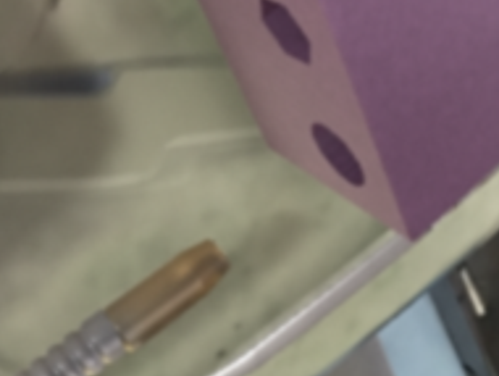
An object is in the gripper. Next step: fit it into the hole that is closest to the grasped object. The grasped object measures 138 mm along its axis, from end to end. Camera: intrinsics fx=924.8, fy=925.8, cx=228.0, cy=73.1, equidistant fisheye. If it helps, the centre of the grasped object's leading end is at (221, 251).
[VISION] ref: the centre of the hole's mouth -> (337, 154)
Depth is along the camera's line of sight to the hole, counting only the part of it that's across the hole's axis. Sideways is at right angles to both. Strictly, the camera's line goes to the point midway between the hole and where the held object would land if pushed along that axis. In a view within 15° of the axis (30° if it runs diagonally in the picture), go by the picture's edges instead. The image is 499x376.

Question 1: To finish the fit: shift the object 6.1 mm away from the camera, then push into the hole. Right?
No. That move goes the wrong way. Swing the object's rear end 4° toward the camera, pivoting on its leading end. Move the object 6.1 mm toward the camera. Then push it straight in.
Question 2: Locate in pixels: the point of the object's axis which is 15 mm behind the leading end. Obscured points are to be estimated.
(143, 312)
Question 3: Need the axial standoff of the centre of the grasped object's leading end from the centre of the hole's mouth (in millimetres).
22.3
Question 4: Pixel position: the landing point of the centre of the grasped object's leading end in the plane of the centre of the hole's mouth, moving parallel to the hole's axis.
(329, 164)
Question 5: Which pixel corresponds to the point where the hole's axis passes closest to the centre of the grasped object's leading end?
(224, 245)
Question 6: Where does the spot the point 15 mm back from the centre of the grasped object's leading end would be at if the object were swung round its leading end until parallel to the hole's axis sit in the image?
(144, 312)
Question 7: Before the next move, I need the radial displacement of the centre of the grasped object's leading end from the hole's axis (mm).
6.1
